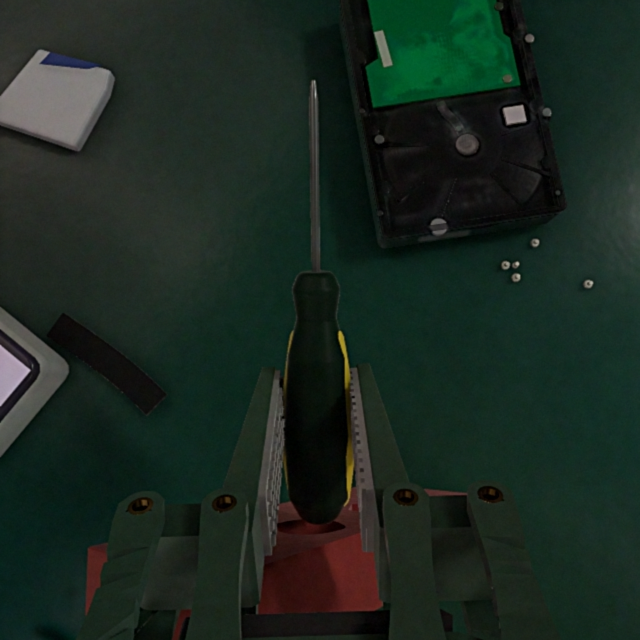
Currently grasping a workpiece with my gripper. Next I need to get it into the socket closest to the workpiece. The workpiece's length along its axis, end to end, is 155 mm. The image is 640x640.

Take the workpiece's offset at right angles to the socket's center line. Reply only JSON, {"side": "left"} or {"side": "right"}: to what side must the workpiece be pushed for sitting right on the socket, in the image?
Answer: {"side": "left"}
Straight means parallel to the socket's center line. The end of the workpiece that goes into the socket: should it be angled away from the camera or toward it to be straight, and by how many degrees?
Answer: Toward the camera, 18°
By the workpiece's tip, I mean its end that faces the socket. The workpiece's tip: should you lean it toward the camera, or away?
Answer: toward
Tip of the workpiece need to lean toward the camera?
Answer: Yes
